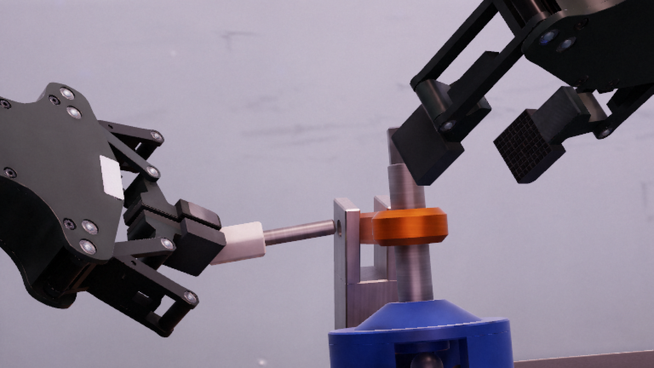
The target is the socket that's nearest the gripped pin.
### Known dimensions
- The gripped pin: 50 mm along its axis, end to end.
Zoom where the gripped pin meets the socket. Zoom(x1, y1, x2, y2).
zoom(270, 180, 370, 280)
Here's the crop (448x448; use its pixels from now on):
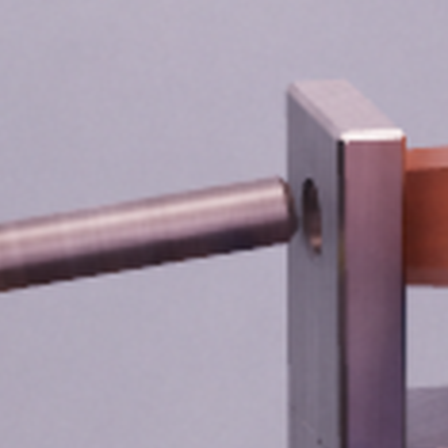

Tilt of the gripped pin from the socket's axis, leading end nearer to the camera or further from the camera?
Nearer

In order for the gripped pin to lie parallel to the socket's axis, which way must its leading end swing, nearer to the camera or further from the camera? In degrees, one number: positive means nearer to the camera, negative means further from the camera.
-5

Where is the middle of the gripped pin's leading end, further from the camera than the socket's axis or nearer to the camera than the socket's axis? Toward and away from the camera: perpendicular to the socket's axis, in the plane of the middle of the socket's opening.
Nearer

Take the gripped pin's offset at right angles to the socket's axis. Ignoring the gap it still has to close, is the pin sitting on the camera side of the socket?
Yes
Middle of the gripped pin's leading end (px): [292, 207]
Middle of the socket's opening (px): [313, 220]
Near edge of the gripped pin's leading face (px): [297, 207]
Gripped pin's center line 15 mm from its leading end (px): [120, 236]
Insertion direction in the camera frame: [0.98, -0.06, 0.21]
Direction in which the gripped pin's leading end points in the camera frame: [0.98, -0.16, 0.12]
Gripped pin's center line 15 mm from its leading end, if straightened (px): [120, 219]
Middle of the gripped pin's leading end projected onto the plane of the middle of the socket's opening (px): [324, 205]
